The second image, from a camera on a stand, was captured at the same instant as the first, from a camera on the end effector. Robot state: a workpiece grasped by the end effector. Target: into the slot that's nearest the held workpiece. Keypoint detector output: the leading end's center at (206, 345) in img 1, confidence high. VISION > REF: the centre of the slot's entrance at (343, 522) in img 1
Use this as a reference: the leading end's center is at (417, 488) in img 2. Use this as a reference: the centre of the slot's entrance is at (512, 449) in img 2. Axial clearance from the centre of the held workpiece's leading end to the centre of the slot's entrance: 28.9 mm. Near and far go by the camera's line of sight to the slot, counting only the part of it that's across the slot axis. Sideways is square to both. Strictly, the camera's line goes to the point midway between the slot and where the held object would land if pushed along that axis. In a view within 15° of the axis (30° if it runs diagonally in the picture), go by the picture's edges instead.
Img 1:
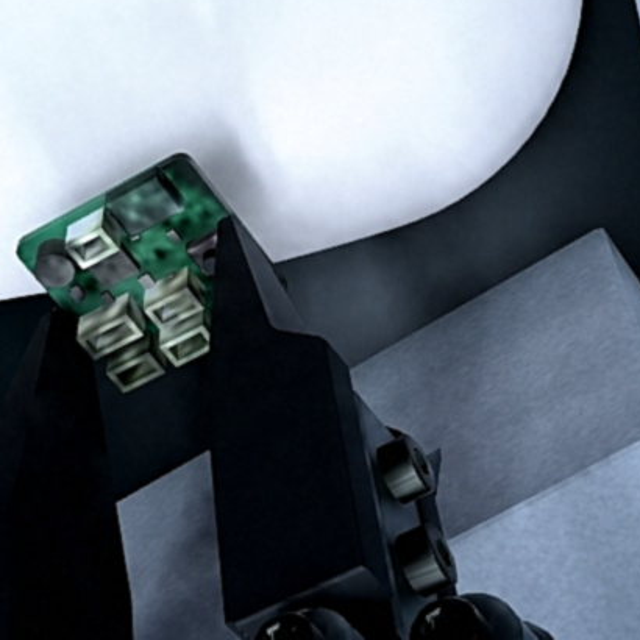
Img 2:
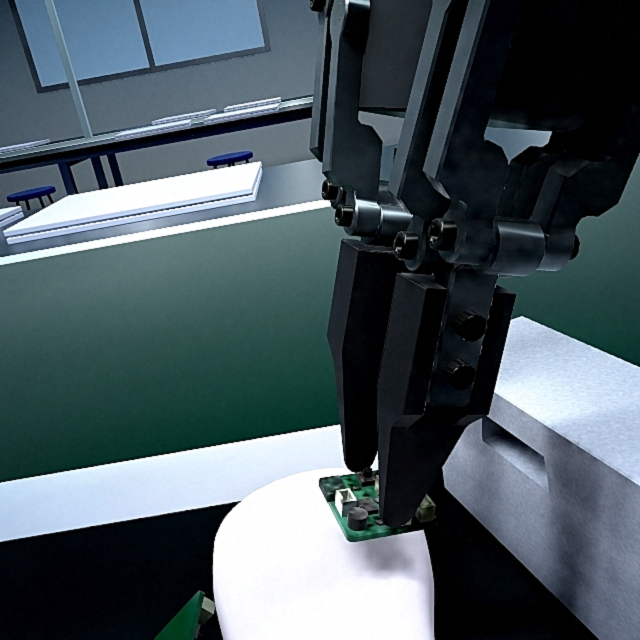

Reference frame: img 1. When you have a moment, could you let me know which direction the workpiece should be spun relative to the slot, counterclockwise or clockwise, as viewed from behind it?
Counterclockwise
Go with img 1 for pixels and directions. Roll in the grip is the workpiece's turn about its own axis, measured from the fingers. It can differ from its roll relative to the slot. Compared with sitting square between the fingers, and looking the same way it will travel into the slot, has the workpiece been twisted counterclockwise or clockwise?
clockwise
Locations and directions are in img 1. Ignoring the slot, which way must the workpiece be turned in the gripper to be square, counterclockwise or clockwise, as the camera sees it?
It must be turned counterclockwise in the gripper.
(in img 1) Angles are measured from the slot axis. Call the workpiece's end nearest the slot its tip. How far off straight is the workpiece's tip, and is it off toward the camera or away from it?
12.5°, away from the camera
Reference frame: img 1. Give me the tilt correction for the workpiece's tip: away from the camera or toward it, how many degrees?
Toward the camera, 12.5°
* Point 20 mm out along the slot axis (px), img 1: (250, 400)
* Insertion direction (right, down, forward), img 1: [0.58, 0.78, 0.22]
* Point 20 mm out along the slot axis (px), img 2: (447, 474)
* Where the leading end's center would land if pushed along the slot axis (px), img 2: (512, 450)
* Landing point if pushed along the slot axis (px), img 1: (342, 522)
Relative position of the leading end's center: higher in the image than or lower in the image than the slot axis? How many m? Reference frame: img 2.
Lower, 0.0003 m
